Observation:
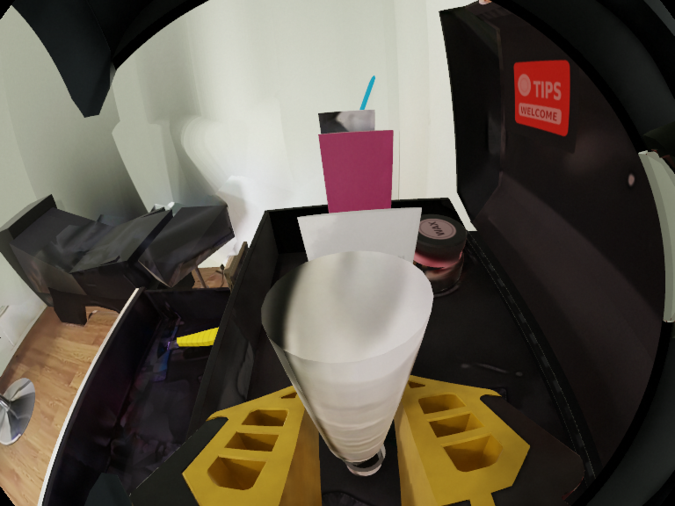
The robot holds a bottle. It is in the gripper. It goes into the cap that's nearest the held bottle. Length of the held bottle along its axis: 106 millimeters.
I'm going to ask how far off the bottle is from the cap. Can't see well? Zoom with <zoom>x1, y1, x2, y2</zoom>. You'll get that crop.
<zoom>310, 386, 430, 506</zoom>
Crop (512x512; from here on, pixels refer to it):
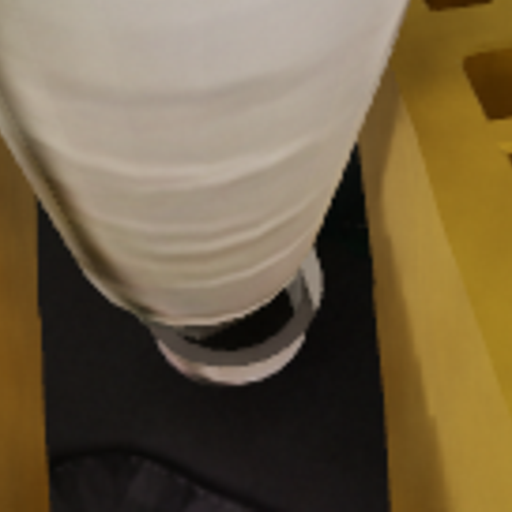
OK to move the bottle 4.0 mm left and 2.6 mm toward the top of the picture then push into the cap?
No. That move goes the wrong way. Move the bottle 4.0 mm right and 2.6 mm toward the top of the picture. Then slide it straight in.
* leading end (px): (193, 269)
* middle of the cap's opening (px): (228, 284)
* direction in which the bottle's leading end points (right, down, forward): [0.06, 0.81, 0.58]
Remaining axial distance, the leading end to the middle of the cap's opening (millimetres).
Unclear from nearly end-on: probably 16 to 34 mm. A side view would help.
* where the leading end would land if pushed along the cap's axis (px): (197, 304)
